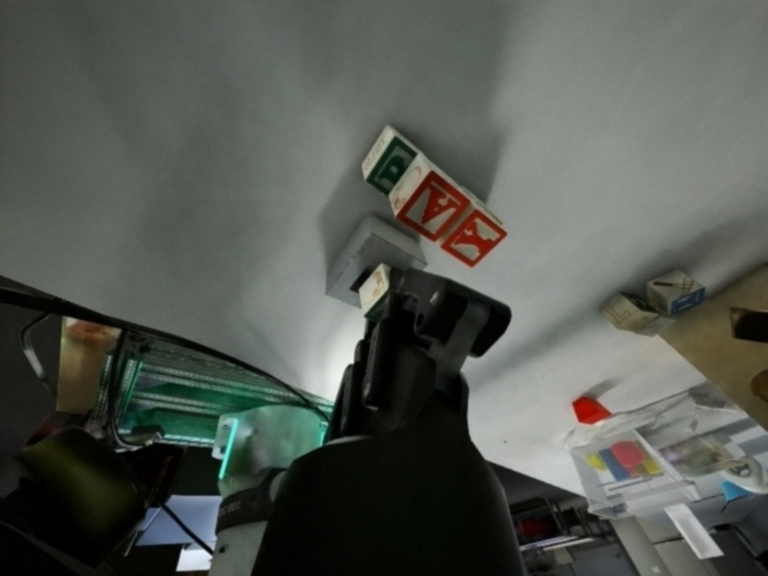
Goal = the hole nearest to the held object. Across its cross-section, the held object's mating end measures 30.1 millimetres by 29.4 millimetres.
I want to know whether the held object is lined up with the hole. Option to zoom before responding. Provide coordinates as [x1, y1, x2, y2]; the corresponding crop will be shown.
[340, 240, 450, 350]
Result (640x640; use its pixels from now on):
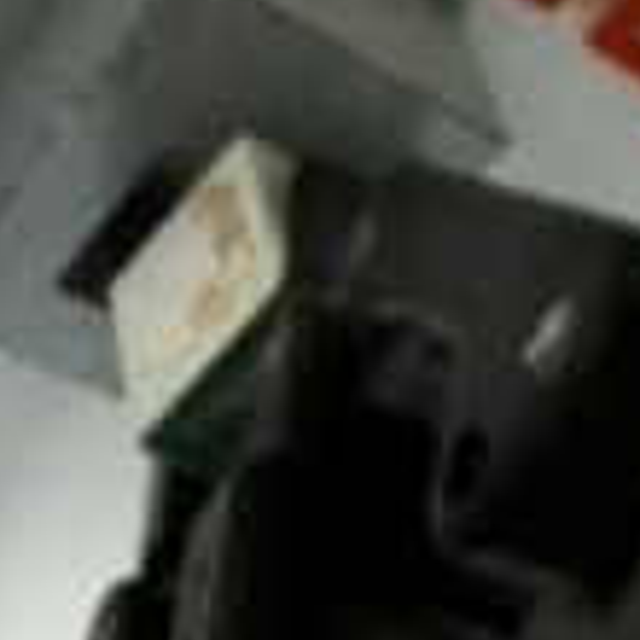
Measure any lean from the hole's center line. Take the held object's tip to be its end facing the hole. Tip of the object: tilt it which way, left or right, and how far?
4° to the right
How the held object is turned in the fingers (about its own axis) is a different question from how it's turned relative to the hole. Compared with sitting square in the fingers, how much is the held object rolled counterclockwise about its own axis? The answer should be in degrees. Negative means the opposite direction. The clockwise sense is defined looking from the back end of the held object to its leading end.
-11
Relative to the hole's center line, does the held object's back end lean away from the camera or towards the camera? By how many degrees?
2 deg towards
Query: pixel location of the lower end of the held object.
[260, 257]
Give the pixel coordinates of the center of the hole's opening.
[214, 255]
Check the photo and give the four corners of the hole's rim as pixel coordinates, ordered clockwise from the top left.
[181, 121], [378, 223], [243, 372], [50, 287]
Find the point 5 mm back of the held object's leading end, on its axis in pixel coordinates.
[268, 280]
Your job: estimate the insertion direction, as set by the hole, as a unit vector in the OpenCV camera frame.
[-0.12, -0.65, 0.75]
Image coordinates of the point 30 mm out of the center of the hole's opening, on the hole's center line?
[239, 414]
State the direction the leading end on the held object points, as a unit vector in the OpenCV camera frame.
[-0.19, -0.61, 0.77]
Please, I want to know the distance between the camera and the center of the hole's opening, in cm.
21.5 cm
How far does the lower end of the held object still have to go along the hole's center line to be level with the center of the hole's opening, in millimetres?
2.8 mm
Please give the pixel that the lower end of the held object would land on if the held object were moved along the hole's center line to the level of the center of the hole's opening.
[258, 243]
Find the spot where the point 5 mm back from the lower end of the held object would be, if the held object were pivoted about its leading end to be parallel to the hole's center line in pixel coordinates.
[265, 281]
